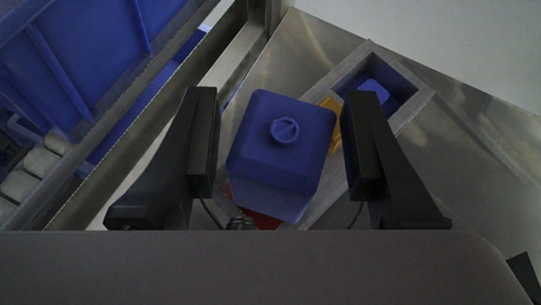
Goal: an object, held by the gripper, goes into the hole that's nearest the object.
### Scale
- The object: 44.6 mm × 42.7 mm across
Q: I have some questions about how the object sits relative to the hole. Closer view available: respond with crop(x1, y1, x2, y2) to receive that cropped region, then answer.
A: crop(150, 50, 370, 270)
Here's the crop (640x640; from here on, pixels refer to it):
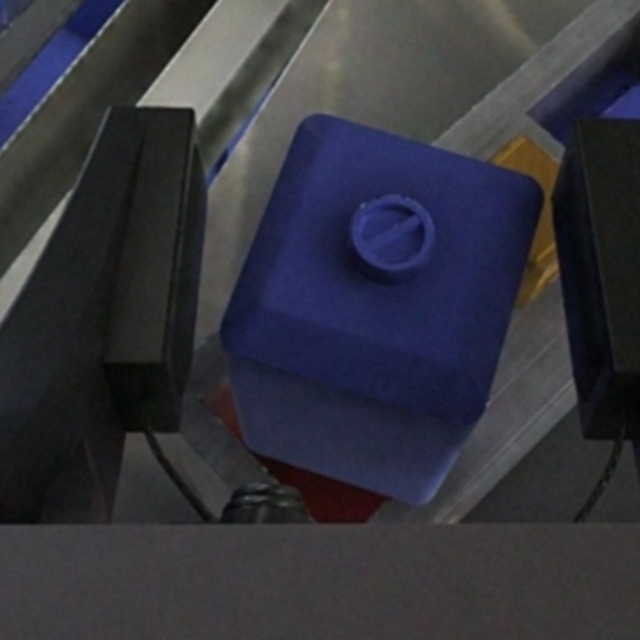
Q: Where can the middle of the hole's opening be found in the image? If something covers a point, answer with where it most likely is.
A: [345, 400]
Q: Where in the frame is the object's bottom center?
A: [364, 381]
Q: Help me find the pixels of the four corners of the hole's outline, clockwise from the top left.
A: [200, 399], [351, 266], [490, 401], [339, 548]
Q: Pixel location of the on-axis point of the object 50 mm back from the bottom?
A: [379, 299]
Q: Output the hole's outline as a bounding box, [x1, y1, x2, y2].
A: [200, 266, 490, 548]
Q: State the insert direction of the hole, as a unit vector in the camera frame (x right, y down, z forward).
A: [-0.03, 0.35, 0.94]
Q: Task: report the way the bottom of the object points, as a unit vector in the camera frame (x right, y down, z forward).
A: [-0.04, 0.36, 0.93]
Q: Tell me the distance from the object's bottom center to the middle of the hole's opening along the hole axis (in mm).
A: 9.9 mm
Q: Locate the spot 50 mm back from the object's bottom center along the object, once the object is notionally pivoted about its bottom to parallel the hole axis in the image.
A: [376, 301]
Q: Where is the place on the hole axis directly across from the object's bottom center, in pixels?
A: [347, 388]
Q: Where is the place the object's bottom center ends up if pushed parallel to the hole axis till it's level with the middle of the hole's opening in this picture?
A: [363, 393]
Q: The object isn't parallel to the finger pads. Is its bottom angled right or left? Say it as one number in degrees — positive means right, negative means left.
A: -0.4
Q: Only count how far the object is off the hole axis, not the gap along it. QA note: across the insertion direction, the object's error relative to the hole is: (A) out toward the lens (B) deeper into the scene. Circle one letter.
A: B
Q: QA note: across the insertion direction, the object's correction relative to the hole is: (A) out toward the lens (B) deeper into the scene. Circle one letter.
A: A
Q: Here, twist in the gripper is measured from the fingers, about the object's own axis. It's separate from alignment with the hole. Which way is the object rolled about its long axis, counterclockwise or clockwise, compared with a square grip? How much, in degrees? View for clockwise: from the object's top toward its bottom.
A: Clockwise, 17.3°
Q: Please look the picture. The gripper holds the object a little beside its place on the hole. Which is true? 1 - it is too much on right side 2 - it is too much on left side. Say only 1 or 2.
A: 1
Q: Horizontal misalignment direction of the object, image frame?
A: right
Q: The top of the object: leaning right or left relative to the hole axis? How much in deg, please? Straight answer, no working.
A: Right, 0.6°
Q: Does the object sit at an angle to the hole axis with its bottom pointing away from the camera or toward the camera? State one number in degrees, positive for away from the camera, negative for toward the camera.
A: -0.5
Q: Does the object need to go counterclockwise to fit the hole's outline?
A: No
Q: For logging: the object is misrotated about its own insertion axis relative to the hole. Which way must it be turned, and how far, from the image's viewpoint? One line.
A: clockwise 28.3 degrees
